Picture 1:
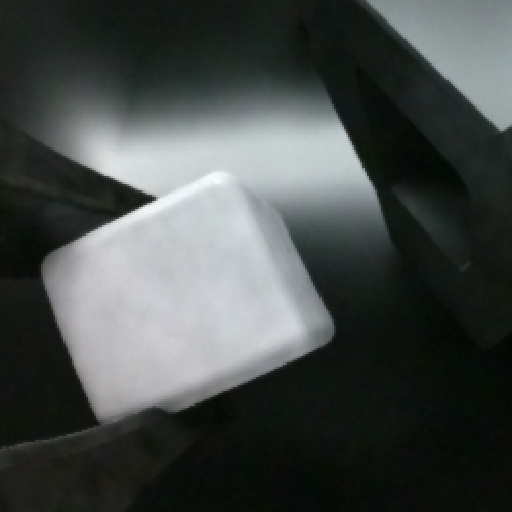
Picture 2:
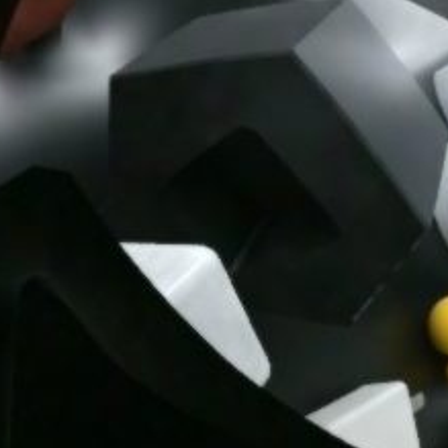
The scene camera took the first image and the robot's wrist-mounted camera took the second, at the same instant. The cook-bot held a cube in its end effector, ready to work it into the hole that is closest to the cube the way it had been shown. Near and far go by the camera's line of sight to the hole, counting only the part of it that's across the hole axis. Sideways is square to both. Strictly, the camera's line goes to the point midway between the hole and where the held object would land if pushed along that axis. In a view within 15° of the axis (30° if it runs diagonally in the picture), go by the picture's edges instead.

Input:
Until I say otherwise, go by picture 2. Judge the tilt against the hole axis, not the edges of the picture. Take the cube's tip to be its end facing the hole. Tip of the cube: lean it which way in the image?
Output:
Left
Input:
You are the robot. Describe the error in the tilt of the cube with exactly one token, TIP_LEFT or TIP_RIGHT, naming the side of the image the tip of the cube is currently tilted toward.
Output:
TIP_RIGHT
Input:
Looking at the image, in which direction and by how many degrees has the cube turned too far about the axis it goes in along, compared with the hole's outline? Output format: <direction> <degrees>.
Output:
clockwise 19.6
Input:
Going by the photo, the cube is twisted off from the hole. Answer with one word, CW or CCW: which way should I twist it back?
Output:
CCW
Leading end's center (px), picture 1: (291, 262)
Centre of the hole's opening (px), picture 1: (415, 179)
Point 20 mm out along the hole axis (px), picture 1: (312, 245)
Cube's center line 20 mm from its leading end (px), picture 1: (184, 312)
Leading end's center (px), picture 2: (181, 300)
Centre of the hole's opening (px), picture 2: (239, 212)
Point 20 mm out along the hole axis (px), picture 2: (192, 281)
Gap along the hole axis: 24.3 mm
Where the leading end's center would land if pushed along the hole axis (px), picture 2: (239, 214)
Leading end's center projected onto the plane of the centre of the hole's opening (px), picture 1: (416, 182)
